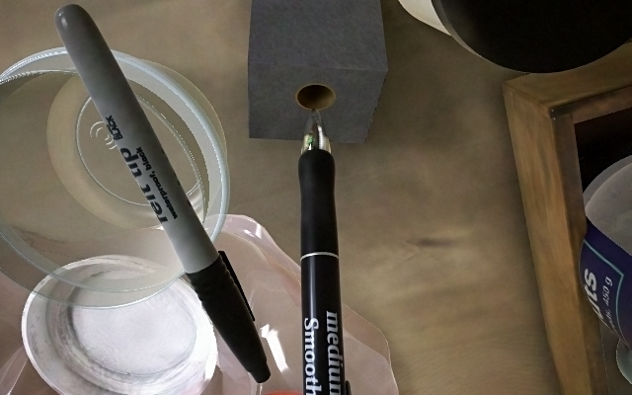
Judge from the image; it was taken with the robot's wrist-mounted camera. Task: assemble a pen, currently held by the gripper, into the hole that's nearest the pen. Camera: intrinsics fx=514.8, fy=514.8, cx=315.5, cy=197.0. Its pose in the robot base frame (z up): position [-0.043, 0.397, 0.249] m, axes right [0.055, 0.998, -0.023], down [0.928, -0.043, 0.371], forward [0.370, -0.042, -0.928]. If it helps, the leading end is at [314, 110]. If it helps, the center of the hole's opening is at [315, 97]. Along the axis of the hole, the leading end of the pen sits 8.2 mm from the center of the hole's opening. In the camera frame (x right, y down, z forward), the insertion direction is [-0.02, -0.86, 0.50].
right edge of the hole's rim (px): [333, 96]
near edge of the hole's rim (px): [315, 84]
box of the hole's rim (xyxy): [297, 84, 333, 109]
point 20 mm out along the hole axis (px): [316, 144]
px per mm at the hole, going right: 2.9
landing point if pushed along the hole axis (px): [314, 91]
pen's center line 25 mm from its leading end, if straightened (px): [315, 174]
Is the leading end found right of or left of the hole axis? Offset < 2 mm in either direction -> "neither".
neither
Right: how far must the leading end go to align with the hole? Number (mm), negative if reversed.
0
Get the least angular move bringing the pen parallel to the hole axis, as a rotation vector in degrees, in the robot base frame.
[0, -3, 0]
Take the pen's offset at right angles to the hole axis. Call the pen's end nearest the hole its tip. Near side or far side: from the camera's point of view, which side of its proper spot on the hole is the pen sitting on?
Near side
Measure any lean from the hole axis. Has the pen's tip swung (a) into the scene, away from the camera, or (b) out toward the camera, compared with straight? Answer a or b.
b
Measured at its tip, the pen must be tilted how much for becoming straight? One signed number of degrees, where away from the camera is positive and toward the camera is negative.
+3°
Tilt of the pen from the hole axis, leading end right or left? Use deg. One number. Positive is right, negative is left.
-1
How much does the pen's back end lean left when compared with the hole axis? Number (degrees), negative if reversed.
-1
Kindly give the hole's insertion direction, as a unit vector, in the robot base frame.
[-0.62, 0.00, -0.79]
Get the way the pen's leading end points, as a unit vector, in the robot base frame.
[-0.66, -0.01, -0.75]
